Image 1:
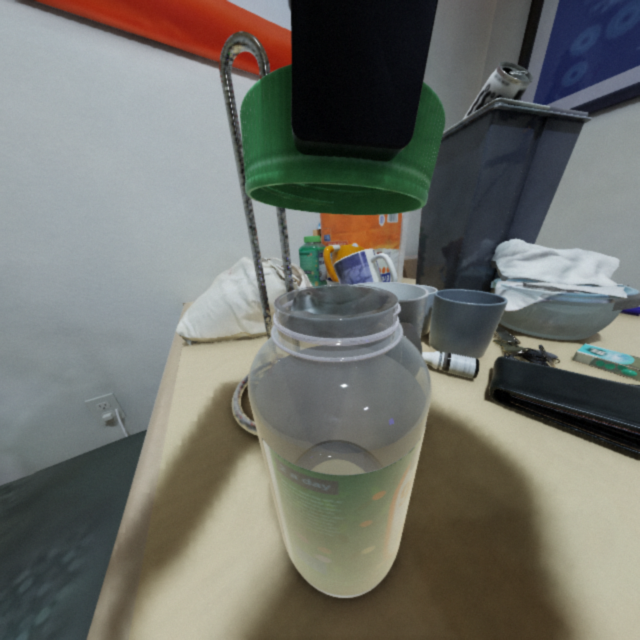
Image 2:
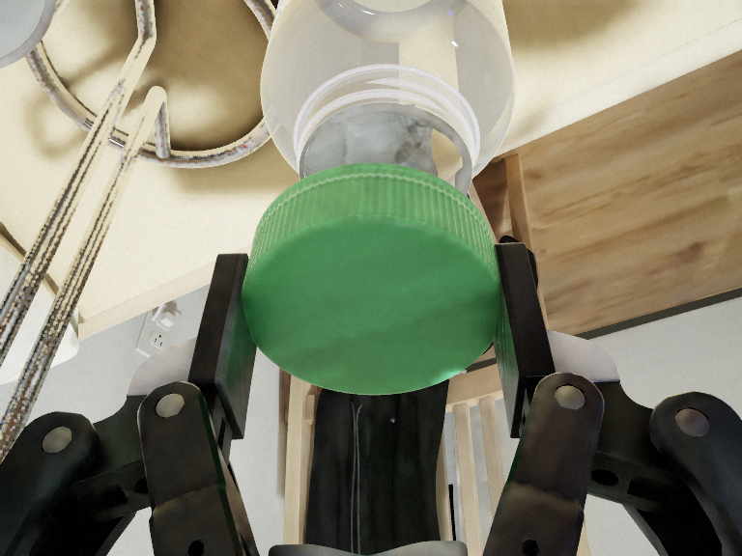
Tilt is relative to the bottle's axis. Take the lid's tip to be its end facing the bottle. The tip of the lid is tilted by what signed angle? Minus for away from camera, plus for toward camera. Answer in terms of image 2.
-6°
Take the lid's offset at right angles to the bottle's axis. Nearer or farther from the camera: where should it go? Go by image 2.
farther
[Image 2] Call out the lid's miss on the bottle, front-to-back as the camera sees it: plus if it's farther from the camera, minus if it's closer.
-1 mm
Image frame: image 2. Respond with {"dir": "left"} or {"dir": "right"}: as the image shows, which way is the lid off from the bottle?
{"dir": "left"}
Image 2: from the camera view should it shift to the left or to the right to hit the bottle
to the right
